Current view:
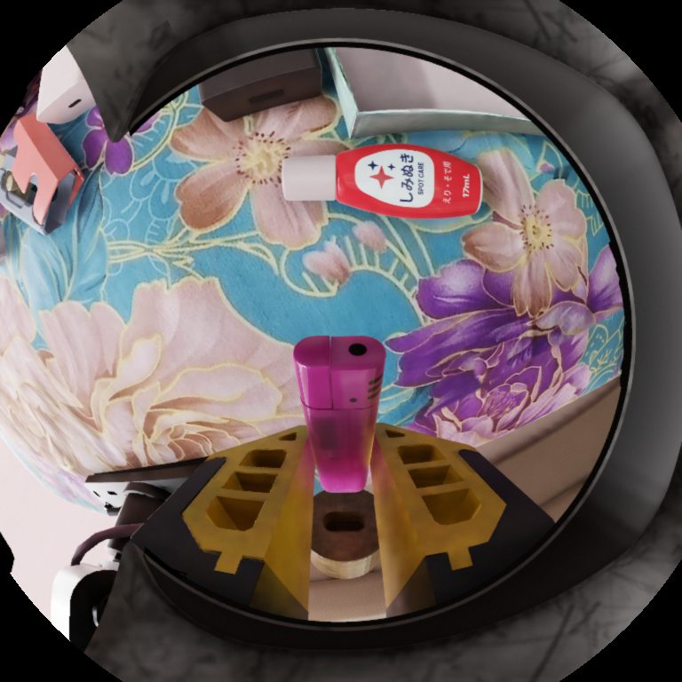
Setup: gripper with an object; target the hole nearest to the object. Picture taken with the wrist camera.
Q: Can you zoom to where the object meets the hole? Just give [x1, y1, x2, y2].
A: [180, 300, 490, 610]
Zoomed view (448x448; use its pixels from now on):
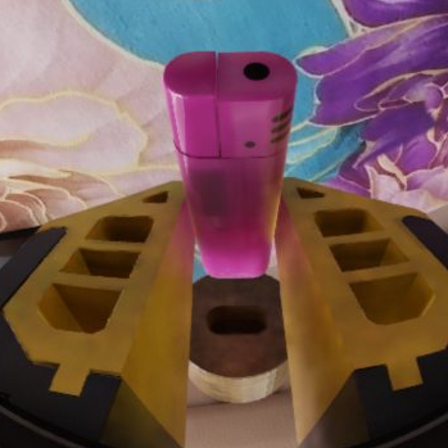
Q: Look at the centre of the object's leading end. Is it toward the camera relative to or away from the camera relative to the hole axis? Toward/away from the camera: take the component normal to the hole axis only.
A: Away
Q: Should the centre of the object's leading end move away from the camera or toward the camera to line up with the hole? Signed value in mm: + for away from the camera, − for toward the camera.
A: -10
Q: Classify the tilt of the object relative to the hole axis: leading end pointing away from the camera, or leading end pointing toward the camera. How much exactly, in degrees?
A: Away, 14 degrees
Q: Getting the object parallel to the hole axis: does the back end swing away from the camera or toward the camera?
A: Away
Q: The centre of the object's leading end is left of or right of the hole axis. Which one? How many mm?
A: 0 mm
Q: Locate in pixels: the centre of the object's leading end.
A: (235, 263)
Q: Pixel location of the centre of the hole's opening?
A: (237, 319)
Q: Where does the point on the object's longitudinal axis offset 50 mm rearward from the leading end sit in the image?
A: (232, 181)
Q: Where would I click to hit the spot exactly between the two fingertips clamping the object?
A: (233, 195)
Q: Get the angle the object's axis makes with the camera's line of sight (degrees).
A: 19 degrees
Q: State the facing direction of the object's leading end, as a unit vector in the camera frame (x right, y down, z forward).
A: [0.02, 0.75, 0.66]
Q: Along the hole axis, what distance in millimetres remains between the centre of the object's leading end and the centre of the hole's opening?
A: 21 mm
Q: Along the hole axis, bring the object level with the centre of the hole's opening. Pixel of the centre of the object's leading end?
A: (237, 295)
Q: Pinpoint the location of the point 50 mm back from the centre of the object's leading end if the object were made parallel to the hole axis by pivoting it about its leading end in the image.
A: (231, 138)
